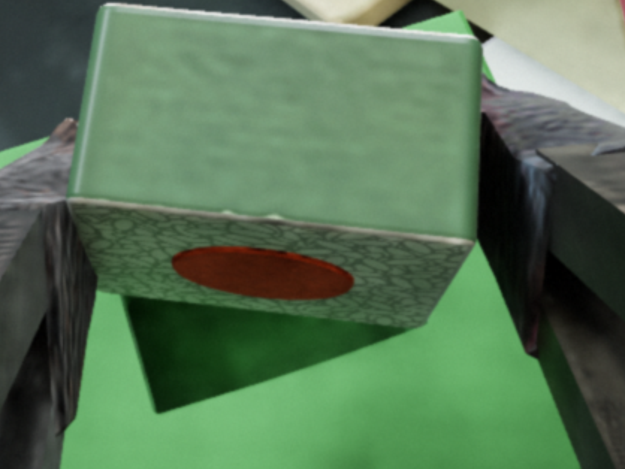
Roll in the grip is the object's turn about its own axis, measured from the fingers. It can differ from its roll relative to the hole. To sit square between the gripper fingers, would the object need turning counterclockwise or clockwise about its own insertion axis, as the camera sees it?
Counterclockwise

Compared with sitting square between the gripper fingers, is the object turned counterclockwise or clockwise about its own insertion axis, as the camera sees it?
Clockwise

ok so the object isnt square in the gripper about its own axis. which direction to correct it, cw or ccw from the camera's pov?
ccw

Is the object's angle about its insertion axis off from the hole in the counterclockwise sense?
No.

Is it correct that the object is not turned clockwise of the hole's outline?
No

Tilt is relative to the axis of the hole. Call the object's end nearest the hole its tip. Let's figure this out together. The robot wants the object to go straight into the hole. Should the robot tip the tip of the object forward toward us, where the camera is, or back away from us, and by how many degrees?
Forward toward us, 4 degrees.
